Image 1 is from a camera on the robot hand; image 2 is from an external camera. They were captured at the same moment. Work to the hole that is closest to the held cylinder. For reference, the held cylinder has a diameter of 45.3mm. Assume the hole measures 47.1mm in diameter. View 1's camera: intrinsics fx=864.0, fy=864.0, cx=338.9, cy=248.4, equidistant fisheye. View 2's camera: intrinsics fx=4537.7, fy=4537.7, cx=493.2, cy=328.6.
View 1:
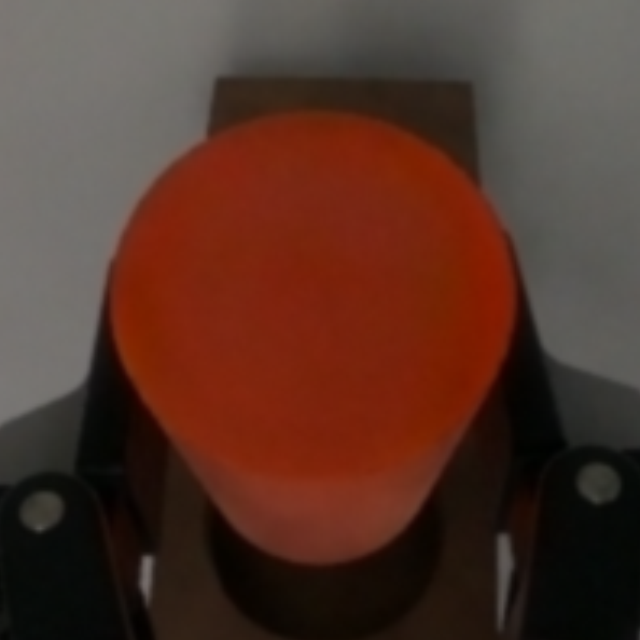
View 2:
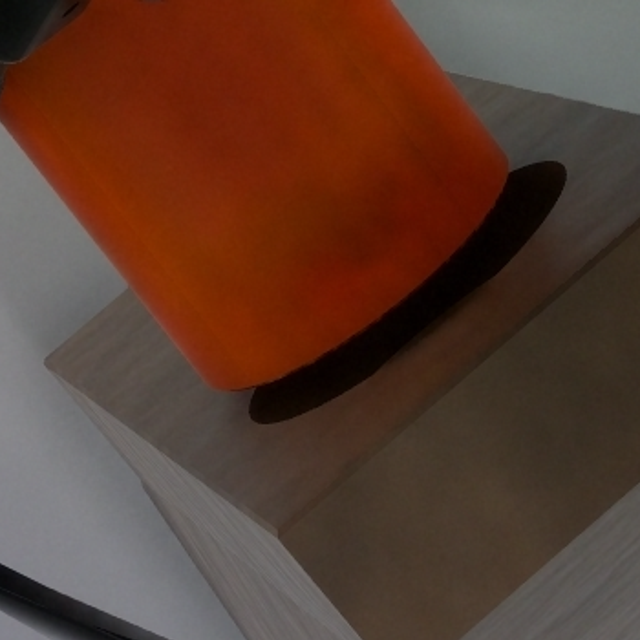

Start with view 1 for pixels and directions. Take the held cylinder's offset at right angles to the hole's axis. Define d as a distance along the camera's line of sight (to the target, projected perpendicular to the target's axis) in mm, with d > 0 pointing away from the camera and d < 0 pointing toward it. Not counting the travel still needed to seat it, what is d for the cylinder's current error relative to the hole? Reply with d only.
14
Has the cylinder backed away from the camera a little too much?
Yes
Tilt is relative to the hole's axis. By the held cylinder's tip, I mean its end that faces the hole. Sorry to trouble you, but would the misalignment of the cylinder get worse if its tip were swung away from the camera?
Yes
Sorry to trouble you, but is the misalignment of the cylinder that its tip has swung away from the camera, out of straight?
Yes
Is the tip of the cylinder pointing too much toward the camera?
No
